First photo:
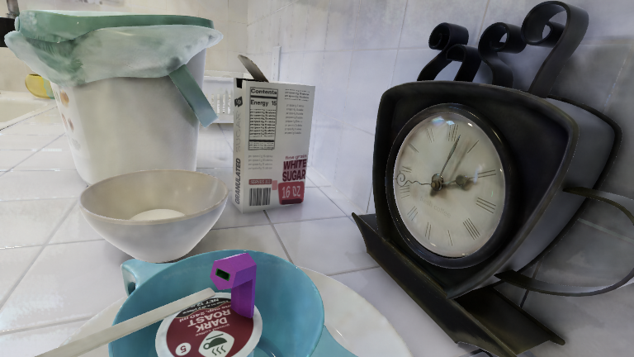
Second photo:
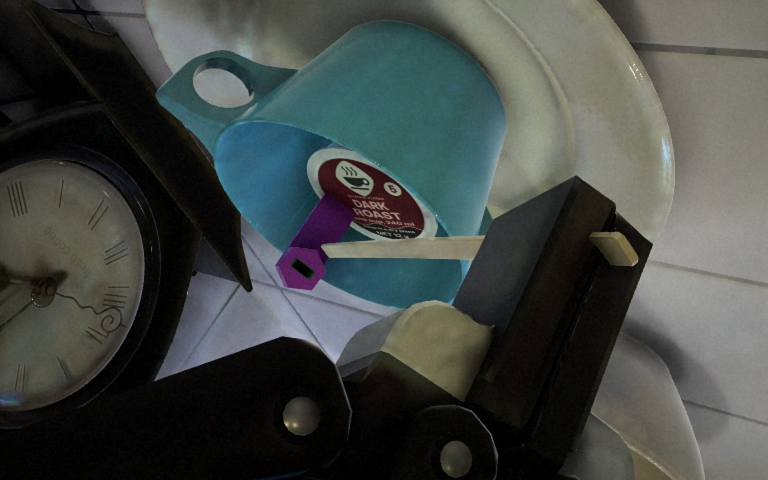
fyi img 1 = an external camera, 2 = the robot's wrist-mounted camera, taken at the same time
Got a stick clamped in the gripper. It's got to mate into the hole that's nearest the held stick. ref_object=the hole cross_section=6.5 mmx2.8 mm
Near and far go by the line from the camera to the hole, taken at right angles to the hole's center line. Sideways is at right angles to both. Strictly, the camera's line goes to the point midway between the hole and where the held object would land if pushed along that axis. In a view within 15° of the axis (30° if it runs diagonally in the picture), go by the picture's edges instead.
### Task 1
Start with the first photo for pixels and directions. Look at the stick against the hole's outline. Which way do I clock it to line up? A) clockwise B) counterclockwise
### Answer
B
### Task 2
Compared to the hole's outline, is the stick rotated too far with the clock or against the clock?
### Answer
with
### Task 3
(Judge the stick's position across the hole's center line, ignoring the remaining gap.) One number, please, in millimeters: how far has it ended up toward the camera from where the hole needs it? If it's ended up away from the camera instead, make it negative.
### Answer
-8 mm
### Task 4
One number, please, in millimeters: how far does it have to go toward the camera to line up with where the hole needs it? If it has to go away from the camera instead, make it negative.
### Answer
+8 mm
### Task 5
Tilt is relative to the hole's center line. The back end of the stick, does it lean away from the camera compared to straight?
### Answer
Yes
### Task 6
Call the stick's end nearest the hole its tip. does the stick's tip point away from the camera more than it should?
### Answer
no
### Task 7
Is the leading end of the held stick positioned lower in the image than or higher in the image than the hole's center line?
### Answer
Lower
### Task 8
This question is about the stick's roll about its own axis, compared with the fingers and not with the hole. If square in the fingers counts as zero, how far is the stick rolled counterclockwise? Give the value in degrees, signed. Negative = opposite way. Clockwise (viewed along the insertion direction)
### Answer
-19
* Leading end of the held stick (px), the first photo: (212, 291)
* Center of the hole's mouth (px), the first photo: (222, 274)
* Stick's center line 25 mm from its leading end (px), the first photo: (163, 311)
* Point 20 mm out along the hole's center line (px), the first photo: (189, 286)
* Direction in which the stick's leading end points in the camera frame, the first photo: [0.43, 0.04, 0.90]
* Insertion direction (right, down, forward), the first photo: [0.36, 0.07, 0.93]
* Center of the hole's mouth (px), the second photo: (302, 268)
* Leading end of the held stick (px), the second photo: (326, 250)
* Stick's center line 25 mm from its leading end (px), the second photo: (344, 250)
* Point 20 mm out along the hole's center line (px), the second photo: (310, 269)
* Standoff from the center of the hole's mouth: 1 mm
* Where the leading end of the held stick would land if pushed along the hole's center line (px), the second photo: (325, 250)
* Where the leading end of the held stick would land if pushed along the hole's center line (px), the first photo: (213, 291)
